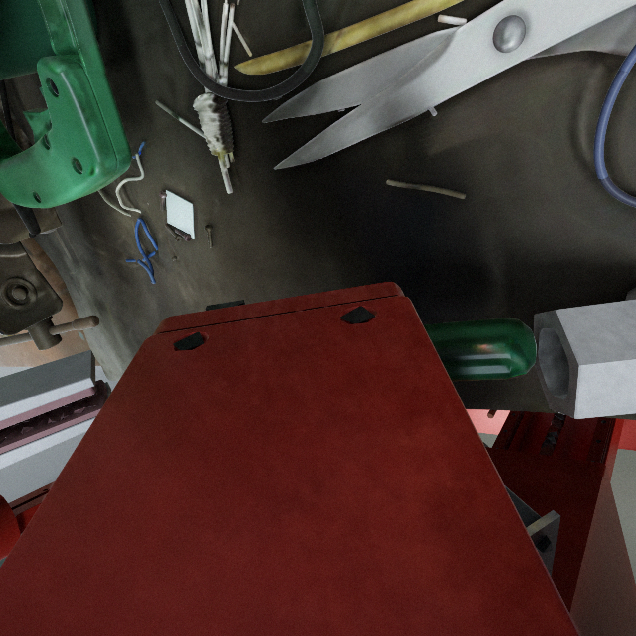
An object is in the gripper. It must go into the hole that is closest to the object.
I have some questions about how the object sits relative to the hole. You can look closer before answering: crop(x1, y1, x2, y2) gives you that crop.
crop(450, 270, 620, 440)
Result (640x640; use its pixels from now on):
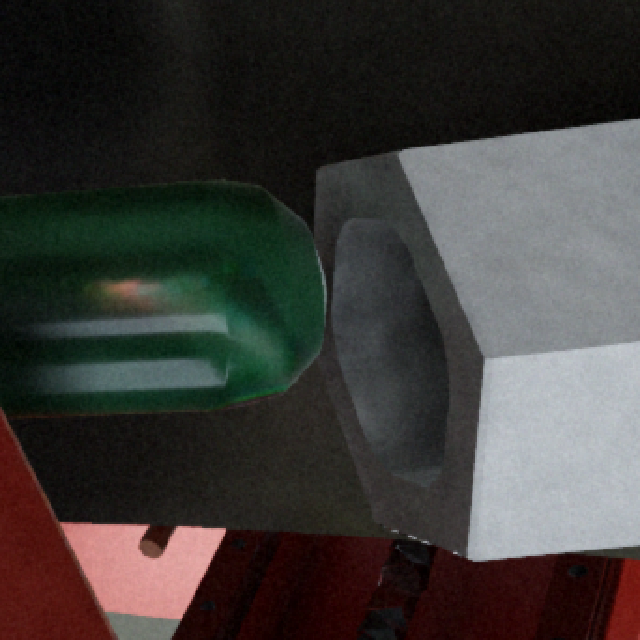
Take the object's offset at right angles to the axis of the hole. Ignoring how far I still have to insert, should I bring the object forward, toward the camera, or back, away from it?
I should bring it forward.
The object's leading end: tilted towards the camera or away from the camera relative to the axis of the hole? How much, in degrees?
towards, 5 deg
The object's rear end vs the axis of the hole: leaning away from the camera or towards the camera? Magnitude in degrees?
away, 5 deg
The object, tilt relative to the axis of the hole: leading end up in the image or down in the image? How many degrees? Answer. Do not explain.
down, 4 deg
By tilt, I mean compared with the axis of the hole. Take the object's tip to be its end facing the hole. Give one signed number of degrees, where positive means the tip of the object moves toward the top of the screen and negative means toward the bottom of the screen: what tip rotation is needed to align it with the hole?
4
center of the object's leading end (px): (319, 287)
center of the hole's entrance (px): (385, 349)
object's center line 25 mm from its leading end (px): (85, 300)
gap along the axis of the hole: 0.0043 m
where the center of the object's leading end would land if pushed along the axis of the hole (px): (359, 282)
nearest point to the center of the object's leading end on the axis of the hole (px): (344, 354)
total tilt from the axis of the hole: 6 deg
